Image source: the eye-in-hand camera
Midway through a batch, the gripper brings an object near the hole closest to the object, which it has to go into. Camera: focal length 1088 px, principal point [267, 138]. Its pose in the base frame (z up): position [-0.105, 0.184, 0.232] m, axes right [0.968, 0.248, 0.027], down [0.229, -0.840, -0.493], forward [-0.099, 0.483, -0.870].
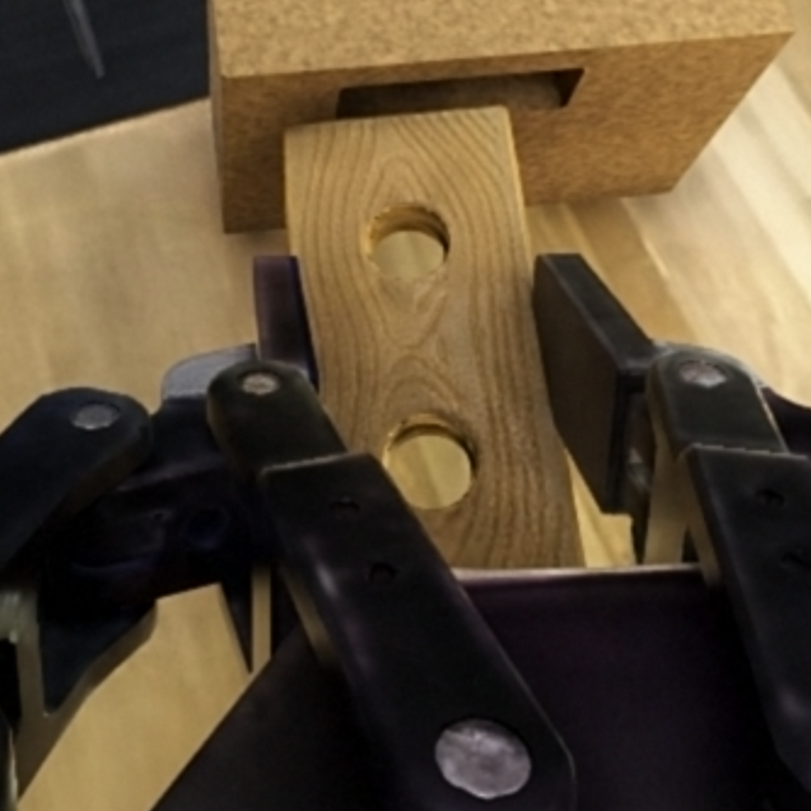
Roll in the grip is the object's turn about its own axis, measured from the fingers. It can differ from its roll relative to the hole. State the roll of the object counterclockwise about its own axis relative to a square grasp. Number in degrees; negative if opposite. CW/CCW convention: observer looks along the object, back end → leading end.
9

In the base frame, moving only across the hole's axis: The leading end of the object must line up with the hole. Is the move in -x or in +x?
+x

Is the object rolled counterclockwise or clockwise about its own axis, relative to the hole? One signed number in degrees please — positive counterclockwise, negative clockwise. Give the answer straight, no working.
9

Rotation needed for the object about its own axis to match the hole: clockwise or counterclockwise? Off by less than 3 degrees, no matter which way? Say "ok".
Clockwise

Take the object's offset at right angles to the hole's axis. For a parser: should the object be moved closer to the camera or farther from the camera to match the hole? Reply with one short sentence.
It should be moved farther from the camera.

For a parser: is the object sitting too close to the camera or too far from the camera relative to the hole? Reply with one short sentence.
It is too close to the camera.

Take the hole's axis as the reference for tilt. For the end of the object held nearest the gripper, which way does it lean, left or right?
left

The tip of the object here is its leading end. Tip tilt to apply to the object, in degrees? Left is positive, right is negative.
+4°

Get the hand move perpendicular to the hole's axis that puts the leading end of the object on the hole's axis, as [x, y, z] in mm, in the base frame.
[11.9, 4.6, -0.5]

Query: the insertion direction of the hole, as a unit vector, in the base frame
[-0.36, 0.93, 0.00]

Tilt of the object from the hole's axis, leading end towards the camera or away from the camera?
Away

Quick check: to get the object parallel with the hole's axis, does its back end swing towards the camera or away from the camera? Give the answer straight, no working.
Away

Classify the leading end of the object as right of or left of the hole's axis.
Left

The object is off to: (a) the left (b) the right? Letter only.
a

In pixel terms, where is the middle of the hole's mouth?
[457, 98]

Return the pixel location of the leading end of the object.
[394, 125]

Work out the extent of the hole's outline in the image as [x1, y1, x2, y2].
[333, 67, 586, 128]

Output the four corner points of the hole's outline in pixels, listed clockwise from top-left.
[339, 87], [586, 67], [565, 108], [333, 128]

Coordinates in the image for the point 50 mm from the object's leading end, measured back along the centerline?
[421, 389]

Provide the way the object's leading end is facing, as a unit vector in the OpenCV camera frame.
[-0.02, -0.83, 0.56]

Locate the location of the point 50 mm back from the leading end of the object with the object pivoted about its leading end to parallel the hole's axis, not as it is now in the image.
[448, 395]

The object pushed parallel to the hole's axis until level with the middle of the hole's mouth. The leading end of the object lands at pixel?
[389, 102]
